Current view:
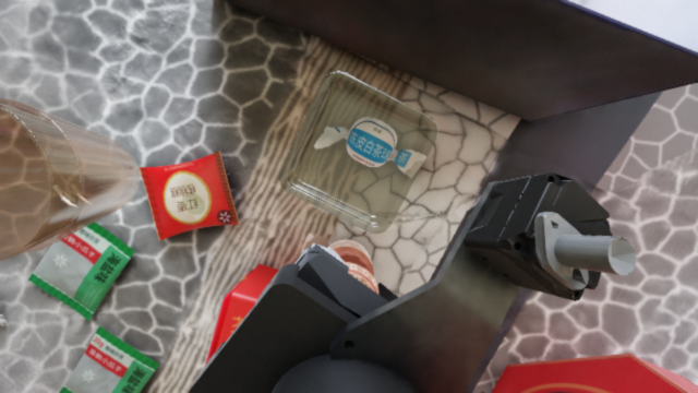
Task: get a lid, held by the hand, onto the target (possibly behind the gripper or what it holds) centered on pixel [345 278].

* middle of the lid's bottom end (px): [345, 289]
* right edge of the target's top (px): [370, 279]
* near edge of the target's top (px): [346, 253]
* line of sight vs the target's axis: 24 deg
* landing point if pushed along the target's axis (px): [345, 276]
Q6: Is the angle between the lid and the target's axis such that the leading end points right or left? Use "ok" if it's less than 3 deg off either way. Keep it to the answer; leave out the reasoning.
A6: right
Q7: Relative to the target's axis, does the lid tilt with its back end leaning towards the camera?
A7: no
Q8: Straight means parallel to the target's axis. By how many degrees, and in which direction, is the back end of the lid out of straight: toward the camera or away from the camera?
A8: 15°, away from the camera
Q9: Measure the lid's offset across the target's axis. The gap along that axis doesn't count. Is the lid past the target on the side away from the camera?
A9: No
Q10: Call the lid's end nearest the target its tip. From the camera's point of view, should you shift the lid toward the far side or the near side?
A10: The far side
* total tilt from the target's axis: 16 deg
